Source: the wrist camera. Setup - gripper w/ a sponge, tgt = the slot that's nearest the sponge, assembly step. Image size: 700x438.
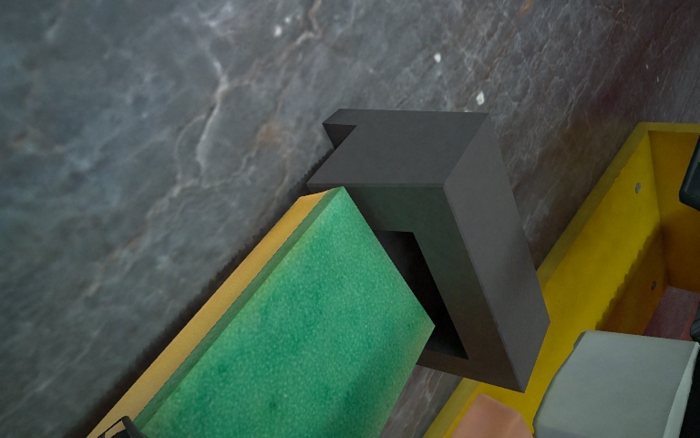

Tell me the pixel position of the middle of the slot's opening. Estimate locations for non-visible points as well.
[416, 298]
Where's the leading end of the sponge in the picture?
[370, 262]
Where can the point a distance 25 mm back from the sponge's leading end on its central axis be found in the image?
[336, 313]
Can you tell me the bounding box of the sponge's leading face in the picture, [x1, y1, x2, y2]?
[300, 185, 436, 326]
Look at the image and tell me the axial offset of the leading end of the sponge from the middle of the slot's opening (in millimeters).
3
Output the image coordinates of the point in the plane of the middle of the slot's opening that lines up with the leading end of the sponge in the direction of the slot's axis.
[375, 256]
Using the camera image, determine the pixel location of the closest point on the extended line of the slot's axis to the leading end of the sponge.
[412, 304]
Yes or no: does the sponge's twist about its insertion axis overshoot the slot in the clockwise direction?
No
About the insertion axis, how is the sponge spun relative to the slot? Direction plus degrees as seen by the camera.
CCW 10°
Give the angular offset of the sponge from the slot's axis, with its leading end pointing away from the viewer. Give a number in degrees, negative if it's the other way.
2
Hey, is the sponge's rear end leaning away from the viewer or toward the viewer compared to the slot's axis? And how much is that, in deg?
2° toward
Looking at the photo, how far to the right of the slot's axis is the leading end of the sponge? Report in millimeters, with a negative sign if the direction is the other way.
-22
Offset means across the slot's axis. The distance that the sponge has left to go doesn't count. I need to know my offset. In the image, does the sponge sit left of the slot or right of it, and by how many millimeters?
Left of it, 22 mm
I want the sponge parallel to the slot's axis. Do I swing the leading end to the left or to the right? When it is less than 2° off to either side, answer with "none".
none
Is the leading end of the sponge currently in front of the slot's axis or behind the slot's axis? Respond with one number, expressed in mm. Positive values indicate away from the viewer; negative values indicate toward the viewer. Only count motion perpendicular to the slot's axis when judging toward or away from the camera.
-10
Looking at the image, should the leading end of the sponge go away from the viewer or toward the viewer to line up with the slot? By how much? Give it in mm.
10 mm away
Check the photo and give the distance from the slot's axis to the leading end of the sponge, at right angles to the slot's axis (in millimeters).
24
